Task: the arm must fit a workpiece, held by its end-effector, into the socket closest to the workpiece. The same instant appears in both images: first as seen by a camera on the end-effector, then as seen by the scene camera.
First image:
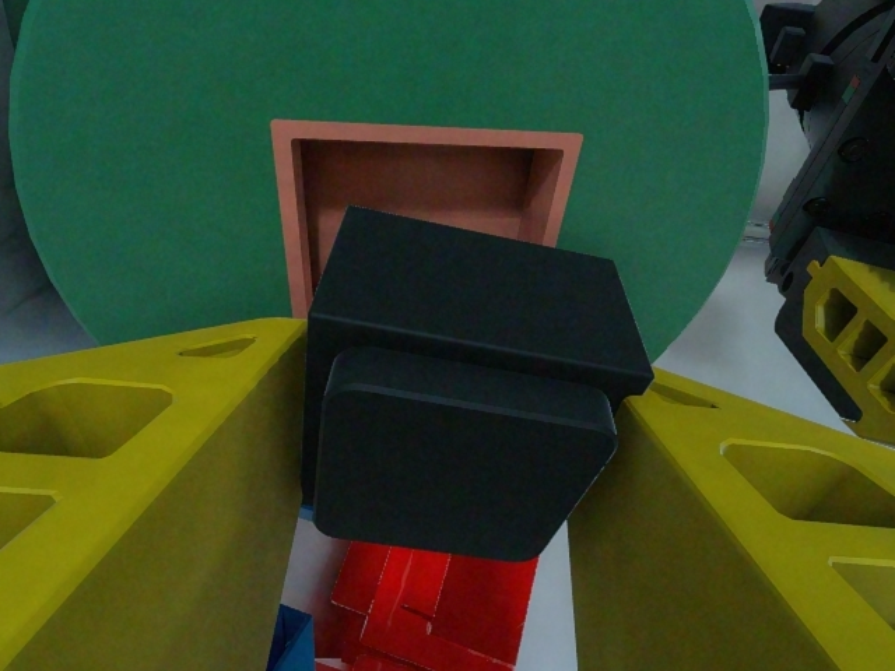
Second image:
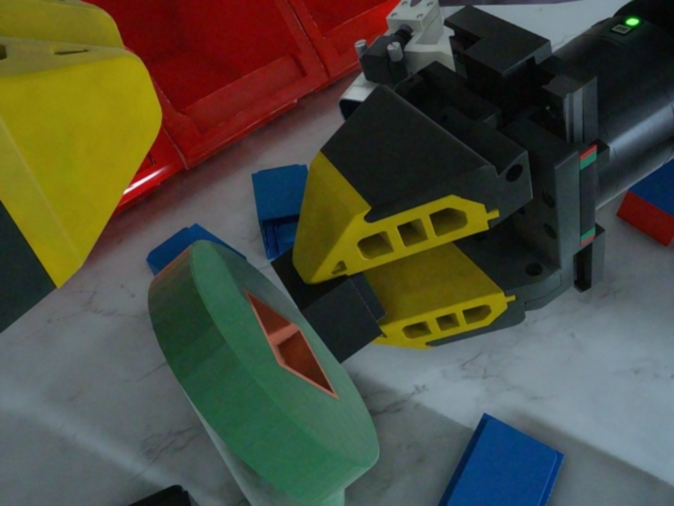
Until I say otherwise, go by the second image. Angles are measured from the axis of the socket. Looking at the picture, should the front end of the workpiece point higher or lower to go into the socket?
lower
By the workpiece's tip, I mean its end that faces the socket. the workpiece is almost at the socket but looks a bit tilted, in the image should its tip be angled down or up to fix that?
its tip should be angled down.
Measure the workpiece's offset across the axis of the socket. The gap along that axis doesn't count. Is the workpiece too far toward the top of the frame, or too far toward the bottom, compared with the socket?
Too far toward the top
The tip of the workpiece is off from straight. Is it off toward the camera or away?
toward
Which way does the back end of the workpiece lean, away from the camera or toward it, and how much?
Away from the camera, 9 degrees.
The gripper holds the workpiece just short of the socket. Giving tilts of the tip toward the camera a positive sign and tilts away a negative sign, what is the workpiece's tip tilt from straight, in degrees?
+9°
